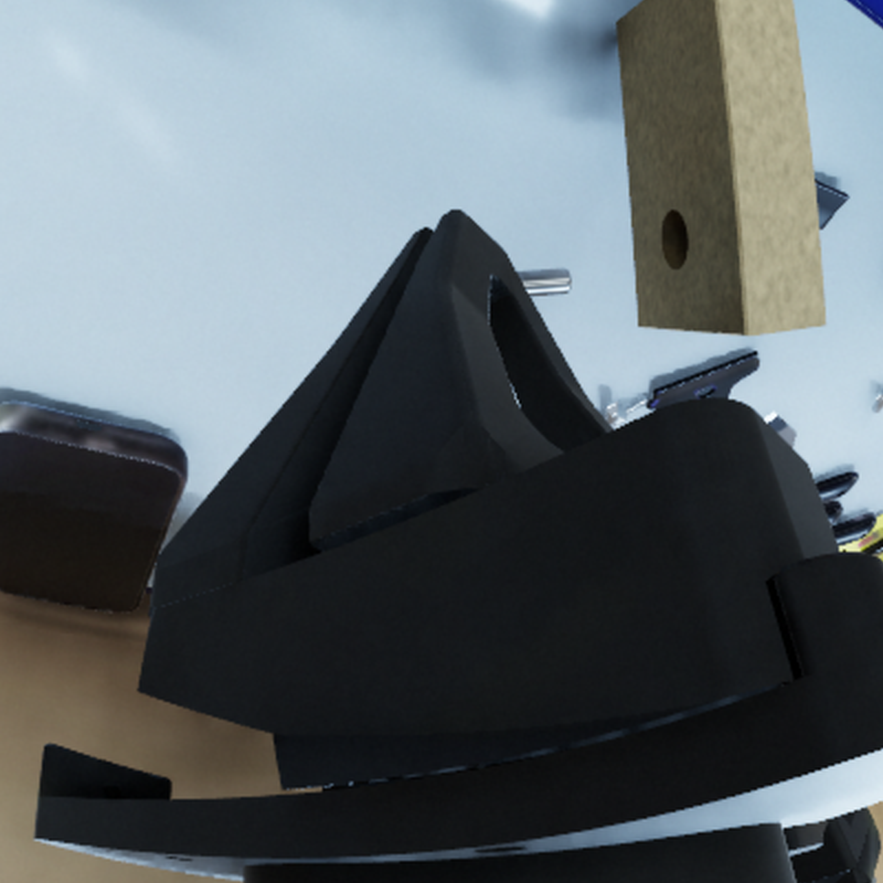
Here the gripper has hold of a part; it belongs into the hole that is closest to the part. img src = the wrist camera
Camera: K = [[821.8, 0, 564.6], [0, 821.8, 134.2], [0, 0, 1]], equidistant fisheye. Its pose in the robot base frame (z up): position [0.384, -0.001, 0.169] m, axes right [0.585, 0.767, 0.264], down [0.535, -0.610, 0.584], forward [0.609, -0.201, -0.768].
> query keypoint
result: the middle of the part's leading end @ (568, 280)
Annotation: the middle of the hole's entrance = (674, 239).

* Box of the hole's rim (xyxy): [661, 209, 688, 269]
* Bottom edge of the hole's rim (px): (676, 269)
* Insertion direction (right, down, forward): [0.95, 0.00, 0.32]
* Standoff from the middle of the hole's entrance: 28.2 mm
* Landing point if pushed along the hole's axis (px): (703, 270)
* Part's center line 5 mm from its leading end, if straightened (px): (543, 282)
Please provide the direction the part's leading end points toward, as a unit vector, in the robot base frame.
[0.72, 0.70, 0.03]
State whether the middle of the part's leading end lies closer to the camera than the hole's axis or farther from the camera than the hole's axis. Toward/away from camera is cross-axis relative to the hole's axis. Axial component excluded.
Closer
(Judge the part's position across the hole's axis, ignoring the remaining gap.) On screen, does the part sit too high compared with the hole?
No
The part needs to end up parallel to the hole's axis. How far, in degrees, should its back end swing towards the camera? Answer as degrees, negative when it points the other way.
3
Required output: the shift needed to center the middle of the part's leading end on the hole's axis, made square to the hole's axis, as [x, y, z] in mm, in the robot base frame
[2.5, -2.9, -13.3]
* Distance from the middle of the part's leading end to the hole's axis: 13.9 mm
